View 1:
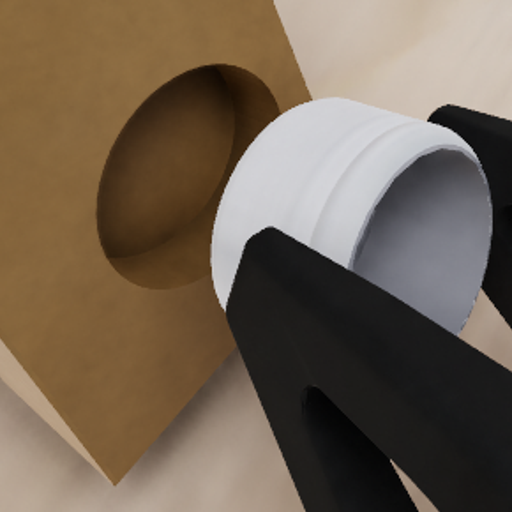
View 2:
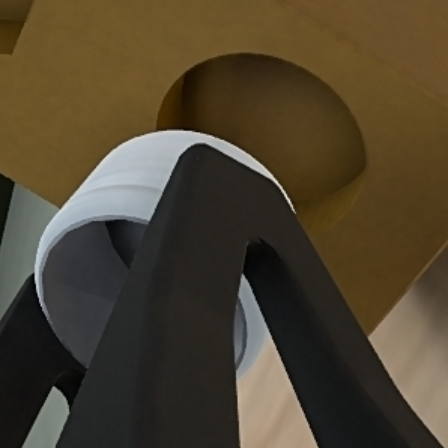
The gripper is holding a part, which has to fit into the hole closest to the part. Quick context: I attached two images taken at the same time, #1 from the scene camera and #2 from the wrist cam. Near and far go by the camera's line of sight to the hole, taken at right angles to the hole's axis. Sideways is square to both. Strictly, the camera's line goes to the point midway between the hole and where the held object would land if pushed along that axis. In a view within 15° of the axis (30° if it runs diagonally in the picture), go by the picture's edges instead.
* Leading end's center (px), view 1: (300, 213)
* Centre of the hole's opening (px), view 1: (199, 175)
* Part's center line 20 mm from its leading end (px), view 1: (414, 260)
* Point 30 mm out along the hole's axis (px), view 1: (340, 243)
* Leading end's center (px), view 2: (197, 224)
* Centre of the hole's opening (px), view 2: (258, 152)
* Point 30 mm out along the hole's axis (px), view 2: (200, 260)
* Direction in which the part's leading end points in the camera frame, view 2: [0.34, -0.51, 0.79]
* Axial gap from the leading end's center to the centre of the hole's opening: 23.6 mm
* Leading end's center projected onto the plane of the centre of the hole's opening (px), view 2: (243, 143)
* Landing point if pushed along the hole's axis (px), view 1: (193, 162)
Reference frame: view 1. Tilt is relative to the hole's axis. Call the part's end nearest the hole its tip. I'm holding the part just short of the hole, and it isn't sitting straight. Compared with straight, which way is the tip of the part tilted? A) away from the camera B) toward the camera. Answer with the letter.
A
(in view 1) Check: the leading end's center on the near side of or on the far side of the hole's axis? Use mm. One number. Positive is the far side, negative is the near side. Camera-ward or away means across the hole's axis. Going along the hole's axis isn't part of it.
-2.5
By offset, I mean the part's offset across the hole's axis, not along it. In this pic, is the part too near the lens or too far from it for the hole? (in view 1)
Too near
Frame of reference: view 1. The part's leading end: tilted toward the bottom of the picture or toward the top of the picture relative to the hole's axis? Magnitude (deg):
Down, 2°
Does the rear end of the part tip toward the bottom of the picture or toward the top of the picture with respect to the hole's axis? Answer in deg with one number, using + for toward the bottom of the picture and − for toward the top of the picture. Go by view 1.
-2
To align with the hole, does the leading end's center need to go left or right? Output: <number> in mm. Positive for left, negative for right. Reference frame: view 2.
-2.8
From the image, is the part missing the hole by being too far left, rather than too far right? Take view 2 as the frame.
Yes
